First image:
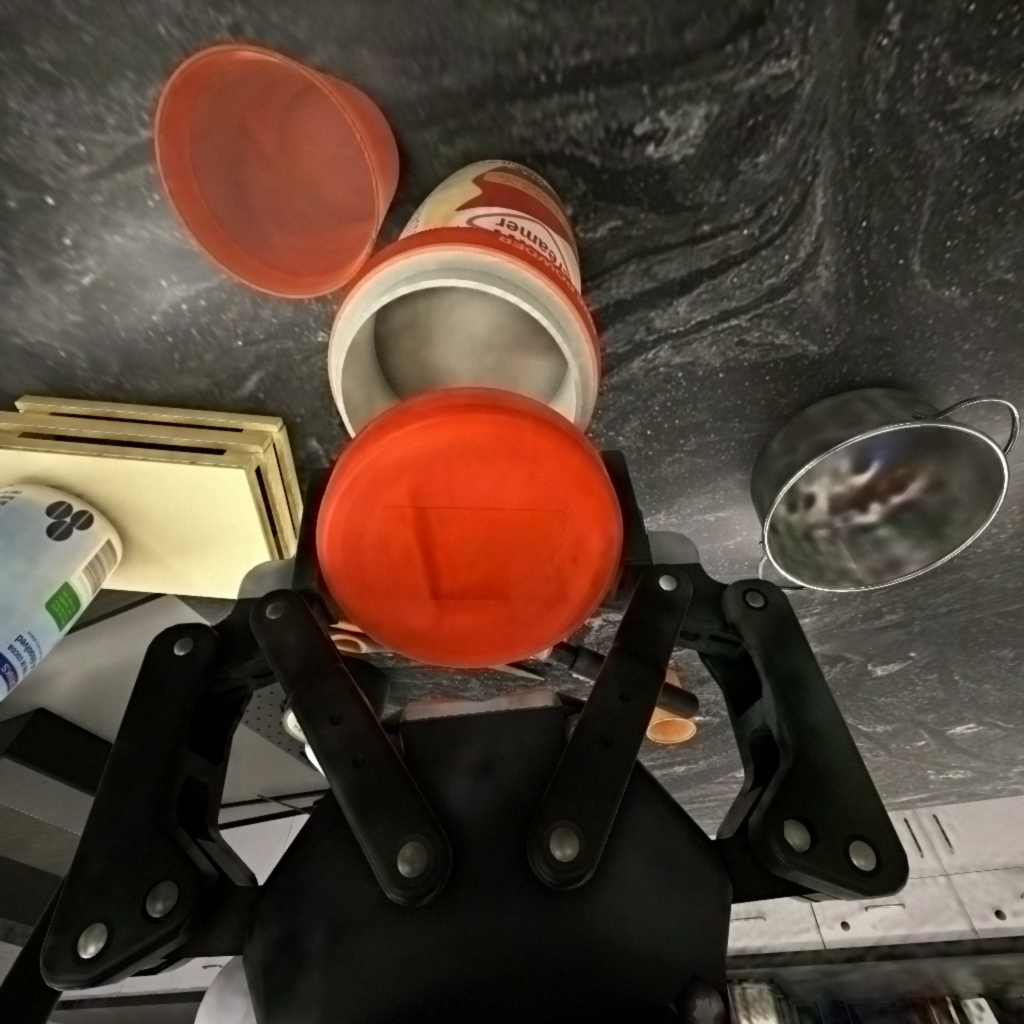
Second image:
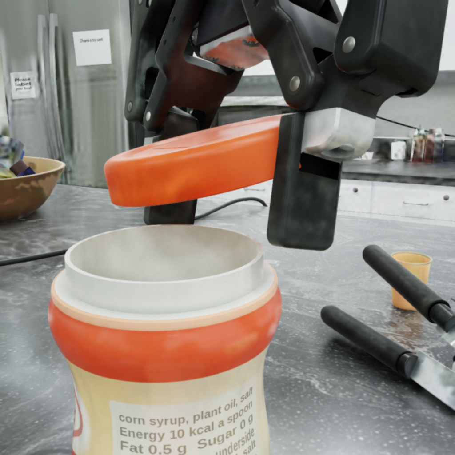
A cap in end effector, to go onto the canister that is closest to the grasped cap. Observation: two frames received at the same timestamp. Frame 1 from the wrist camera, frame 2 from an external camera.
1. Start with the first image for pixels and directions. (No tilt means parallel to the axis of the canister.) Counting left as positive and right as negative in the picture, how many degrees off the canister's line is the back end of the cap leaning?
-4°
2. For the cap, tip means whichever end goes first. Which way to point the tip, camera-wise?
Toward the camera.
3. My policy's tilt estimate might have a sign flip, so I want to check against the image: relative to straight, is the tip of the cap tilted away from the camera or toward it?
The tip is tilted away from the camera.
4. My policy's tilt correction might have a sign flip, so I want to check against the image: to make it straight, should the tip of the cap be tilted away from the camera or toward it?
The tip should be tilted toward the camera.
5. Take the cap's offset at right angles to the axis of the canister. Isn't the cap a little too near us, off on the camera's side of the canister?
No
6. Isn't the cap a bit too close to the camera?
No
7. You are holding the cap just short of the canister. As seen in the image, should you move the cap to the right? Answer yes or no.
No
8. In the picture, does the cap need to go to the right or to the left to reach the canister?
It needs to go to the left.
